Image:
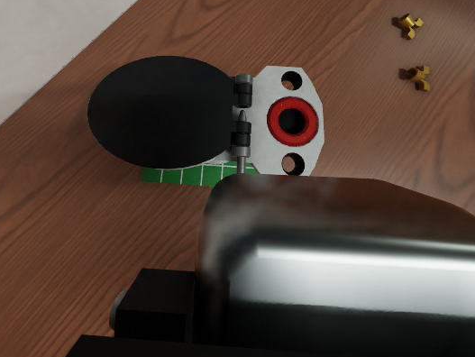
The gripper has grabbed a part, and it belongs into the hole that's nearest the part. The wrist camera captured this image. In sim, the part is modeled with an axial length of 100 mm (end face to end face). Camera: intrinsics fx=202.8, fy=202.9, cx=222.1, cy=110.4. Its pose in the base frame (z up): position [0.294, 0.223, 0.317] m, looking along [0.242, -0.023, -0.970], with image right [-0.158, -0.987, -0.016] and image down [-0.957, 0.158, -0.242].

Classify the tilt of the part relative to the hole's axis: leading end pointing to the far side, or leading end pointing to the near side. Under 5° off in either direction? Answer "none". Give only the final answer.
none
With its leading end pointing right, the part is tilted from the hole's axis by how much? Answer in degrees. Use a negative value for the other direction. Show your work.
Leading end at [242, 109]
30 mm back along its center line: [241, 152]
If it were straight, that would be at [240, 152]
The difference has a component of 0.8 px right
At about 1.48 px/mm, that's 0.8 / 1.48 = 0.5 mm
Its back end leans asin(0.5 / 30) = 1° that way, so its leading end points left
So: -1
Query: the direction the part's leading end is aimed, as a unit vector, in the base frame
[0.98, -0.21, 0.00]
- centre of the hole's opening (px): [242, 106]
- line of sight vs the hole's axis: 75°
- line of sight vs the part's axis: 75°
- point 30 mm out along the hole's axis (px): [241, 148]
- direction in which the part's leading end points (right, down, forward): [0.05, -0.97, 0.24]
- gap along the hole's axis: 2.9 mm
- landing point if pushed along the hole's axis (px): [242, 105]
